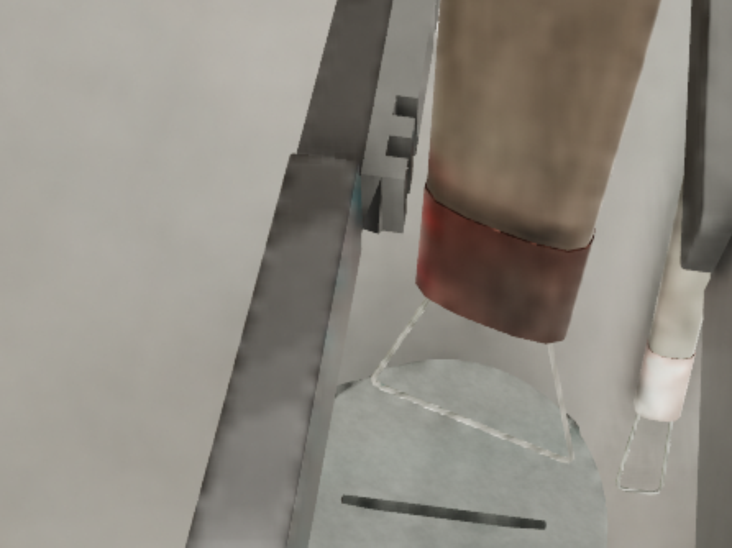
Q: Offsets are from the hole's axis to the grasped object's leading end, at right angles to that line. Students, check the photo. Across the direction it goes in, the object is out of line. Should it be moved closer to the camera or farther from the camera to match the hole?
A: Closer
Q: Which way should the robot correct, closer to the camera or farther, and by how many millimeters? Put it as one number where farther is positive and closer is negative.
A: -4 mm
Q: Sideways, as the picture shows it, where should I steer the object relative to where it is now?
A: Further left
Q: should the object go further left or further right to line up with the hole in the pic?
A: further left
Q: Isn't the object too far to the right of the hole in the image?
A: Yes
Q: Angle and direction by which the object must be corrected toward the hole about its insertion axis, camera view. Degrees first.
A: 15° counterclockwise
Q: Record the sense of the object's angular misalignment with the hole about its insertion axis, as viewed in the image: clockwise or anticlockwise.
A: clockwise
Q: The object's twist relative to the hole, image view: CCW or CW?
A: CW
